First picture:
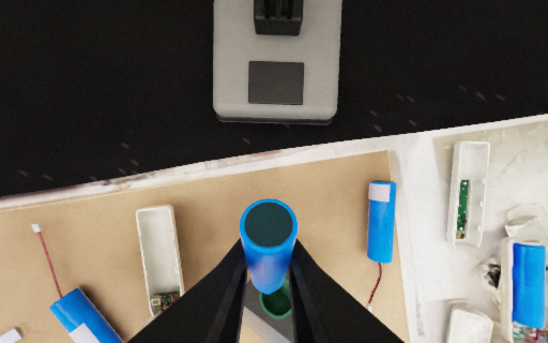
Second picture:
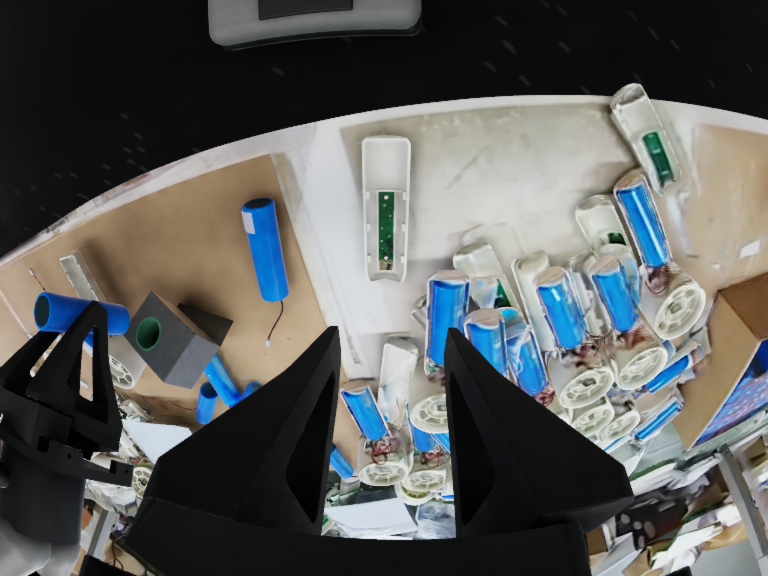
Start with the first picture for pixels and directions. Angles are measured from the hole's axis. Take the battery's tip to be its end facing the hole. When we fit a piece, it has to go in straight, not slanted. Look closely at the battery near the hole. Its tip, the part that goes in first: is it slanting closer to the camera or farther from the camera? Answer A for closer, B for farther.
B
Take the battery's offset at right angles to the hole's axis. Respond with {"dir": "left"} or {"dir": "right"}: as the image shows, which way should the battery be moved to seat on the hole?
{"dir": "right"}
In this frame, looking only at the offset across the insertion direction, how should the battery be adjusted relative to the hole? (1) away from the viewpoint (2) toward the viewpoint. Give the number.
2
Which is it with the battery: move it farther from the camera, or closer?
Move it closer to the camera, 1.9 mm.
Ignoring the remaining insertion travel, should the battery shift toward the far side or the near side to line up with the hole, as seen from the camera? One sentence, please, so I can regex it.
It should shift toward the near side.
